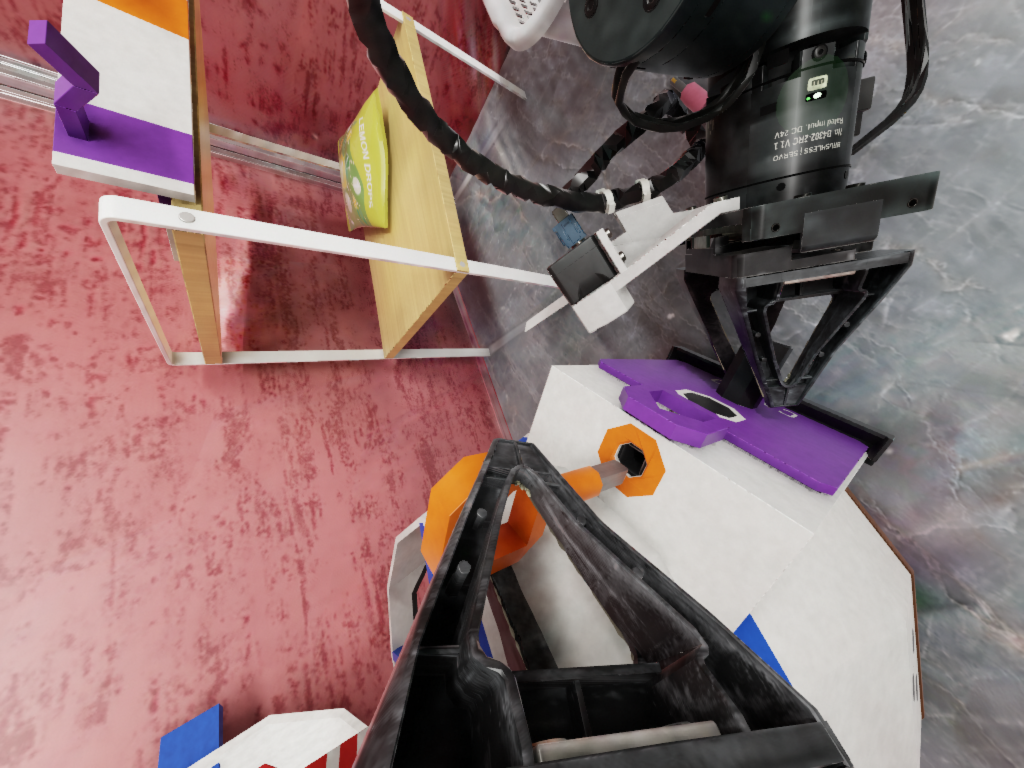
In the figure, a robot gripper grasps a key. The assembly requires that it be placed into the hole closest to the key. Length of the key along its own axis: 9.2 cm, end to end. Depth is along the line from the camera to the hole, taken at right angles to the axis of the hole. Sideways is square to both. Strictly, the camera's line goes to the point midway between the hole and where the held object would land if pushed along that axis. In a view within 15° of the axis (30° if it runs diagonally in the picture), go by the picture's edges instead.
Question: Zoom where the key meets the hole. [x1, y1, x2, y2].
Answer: [570, 420, 670, 520]
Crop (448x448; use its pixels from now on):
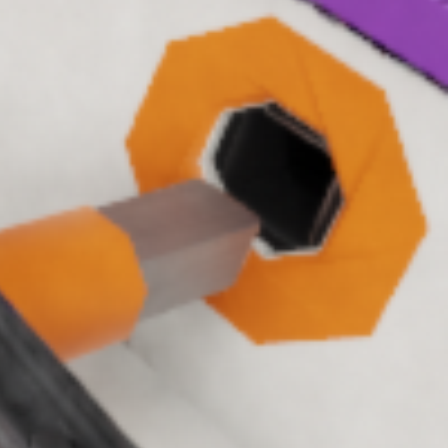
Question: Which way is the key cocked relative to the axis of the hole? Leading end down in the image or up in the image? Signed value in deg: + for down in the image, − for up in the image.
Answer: 0
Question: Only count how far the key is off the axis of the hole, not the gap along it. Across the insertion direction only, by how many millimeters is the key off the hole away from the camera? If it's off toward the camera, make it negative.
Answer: +2.6 mm
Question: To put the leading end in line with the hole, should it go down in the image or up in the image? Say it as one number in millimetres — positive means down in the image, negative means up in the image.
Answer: -3.0
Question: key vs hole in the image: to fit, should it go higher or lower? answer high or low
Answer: high
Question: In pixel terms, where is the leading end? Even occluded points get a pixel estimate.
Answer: (231, 225)
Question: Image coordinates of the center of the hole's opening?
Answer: (263, 181)
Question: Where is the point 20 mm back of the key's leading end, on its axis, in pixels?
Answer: (105, 268)
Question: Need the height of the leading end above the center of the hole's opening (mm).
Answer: 4.5
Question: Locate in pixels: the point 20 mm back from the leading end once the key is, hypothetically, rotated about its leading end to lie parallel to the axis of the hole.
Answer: (107, 269)
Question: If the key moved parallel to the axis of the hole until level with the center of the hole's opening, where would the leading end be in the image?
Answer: (256, 216)
